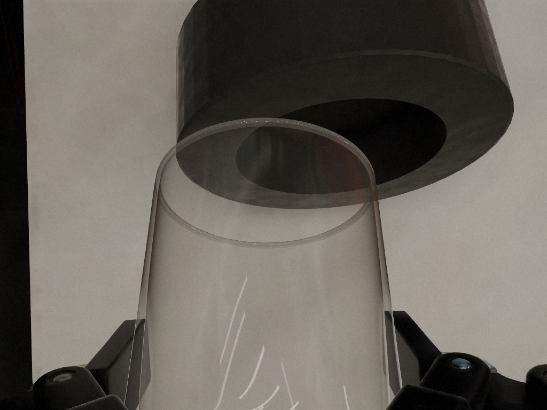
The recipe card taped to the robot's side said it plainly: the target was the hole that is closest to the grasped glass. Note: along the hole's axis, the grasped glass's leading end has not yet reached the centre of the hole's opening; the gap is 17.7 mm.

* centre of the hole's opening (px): x=338, y=156
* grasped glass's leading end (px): x=265, y=192
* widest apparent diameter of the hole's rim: 212 px
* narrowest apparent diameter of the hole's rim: 91 px
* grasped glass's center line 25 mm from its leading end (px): x=265, y=251
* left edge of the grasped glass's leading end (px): x=161, y=200
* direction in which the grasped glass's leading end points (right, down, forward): [-0.01, -0.84, 0.55]
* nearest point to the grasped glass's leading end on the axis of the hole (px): x=343, y=196
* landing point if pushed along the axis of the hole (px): x=262, y=150
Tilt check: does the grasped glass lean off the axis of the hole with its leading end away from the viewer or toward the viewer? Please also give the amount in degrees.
away, 14 degrees
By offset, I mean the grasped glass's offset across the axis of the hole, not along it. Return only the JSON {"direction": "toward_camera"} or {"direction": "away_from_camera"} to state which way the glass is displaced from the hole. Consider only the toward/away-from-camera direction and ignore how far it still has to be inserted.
{"direction": "toward_camera"}
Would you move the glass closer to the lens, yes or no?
No
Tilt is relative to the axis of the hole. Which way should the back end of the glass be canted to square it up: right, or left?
It should be canted right.
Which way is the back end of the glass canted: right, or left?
It's canted left.
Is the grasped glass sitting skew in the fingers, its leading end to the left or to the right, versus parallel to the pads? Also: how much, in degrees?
right, 1 degree
